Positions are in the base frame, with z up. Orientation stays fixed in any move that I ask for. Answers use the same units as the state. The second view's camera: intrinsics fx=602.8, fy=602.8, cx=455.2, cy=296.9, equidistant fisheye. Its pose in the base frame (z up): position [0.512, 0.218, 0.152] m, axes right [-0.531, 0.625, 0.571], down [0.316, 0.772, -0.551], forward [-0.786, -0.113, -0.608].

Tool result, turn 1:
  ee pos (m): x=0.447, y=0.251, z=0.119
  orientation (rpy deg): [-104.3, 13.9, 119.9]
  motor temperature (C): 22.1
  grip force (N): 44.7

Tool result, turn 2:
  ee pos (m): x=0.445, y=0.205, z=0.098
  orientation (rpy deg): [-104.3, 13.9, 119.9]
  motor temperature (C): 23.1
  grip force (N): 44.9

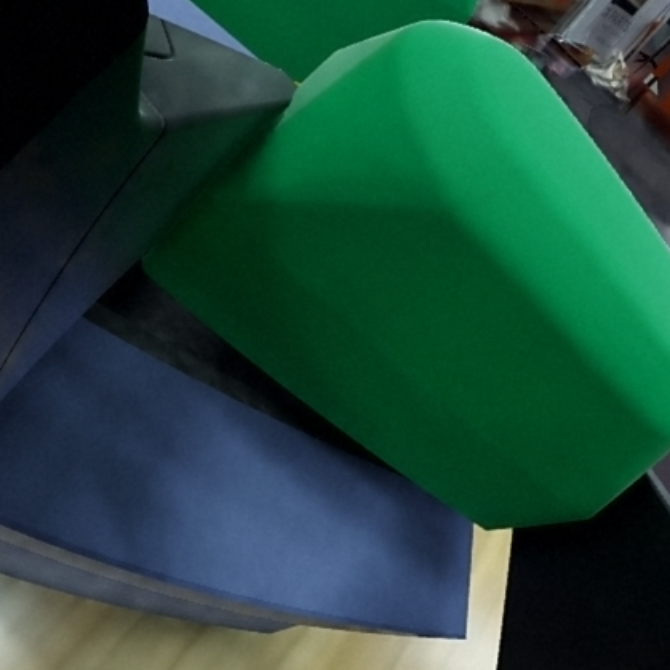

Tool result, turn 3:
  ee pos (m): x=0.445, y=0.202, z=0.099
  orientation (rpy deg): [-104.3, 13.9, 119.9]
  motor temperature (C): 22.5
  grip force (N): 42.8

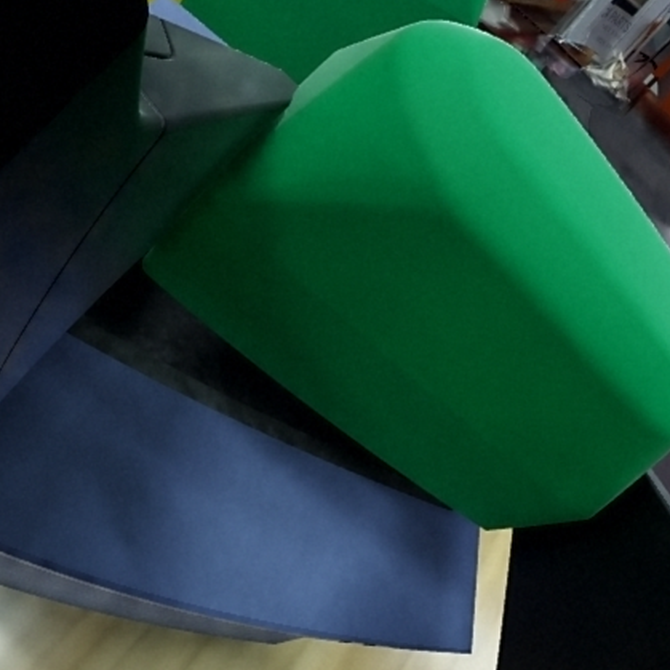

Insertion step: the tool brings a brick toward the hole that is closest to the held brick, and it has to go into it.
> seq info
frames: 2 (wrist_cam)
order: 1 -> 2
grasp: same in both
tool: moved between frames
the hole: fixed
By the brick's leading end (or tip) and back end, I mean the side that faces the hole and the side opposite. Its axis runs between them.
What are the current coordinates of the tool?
x=0.445, y=0.202, z=0.099
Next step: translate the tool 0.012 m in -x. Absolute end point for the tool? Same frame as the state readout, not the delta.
x=0.433, y=0.202, z=0.099
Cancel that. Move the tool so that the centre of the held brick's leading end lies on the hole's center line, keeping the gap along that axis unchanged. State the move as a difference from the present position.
x=0.002, y=-0.005, z=0.002
